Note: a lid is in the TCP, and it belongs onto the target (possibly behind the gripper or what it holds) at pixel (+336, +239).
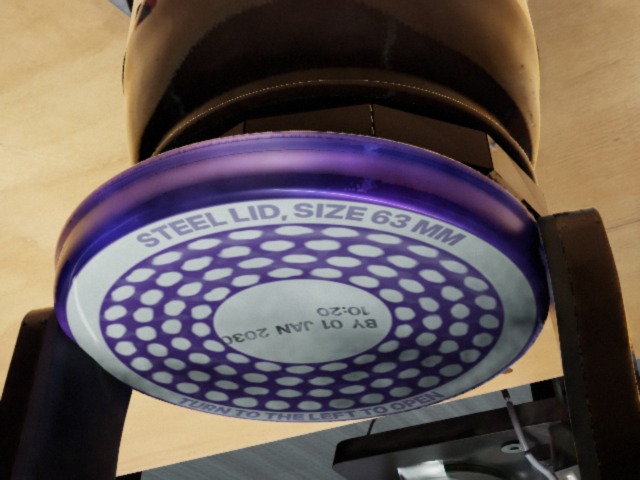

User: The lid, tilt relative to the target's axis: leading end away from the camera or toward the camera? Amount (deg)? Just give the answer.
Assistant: toward, 0.6°
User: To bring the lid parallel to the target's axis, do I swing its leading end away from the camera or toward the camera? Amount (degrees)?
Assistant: away, 0.6°
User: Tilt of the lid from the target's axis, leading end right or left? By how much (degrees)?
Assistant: right, 1.1°
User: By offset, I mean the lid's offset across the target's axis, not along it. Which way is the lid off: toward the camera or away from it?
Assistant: Toward the camera, 3.3 mm.
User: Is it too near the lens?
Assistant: Yes
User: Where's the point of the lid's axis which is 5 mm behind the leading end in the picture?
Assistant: [303, 321]
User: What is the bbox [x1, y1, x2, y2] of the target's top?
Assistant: [133, 95, 537, 334]
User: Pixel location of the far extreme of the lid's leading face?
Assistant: [309, 387]
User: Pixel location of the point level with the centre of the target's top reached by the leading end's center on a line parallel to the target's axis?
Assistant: [302, 228]
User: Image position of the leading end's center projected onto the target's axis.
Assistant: [339, 301]
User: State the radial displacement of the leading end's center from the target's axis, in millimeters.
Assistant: 6.1 mm
